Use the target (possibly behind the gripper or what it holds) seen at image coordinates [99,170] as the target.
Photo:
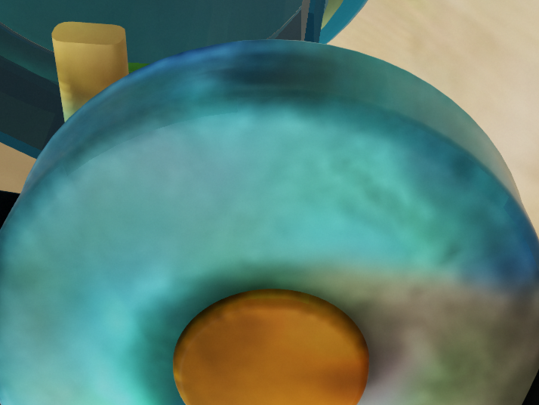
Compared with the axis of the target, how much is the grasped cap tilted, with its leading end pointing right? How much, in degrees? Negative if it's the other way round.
2

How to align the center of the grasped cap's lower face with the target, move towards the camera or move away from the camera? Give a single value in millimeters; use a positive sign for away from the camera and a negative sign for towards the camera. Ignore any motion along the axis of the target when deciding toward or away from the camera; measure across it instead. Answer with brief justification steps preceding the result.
Leading end at (277, 271), target at (99, 170)
Gap along the axis ≈ 14.4 mm
Pushed straight on, it lands at (280, 196)
Its miss has a component of 1.9 px away from the camera
Scale that way ≈ 4.85 px/mm
Offset = 1.9 / 4.85 = 0.4 mm
Answer: -0.4

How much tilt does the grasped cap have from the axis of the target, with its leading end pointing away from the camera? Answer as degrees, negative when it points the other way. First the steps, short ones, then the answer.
Leading end at (277, 271)
20 mm back along its center line: (274, 377)
If it were straight, that would be at (272, 403)
The difference has a component of 22.2 px towards the camera
At about 4.97 px/mm, that's 22.2 / 4.97 = 4.5 mm
Its rear end leans asin(4.5 / 20) = 13° that way, so its leading end points away from the camera
Answer: 13
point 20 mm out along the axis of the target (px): (68, 280)
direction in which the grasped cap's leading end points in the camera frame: [-0.09, -0.44, 0.89]
